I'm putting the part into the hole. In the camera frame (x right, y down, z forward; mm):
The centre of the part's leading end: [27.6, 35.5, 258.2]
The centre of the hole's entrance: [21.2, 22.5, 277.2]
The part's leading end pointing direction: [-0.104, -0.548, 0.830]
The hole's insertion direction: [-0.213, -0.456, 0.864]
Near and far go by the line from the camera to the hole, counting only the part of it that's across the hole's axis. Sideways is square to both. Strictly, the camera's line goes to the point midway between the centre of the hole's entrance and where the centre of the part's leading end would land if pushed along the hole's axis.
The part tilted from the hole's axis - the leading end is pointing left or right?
right
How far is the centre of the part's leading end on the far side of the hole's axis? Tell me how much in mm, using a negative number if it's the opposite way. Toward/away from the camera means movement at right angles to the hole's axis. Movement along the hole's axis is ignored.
3.0
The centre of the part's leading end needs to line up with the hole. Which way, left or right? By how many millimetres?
0.1 mm left
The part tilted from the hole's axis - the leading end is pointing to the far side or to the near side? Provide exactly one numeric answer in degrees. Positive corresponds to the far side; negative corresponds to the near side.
-2
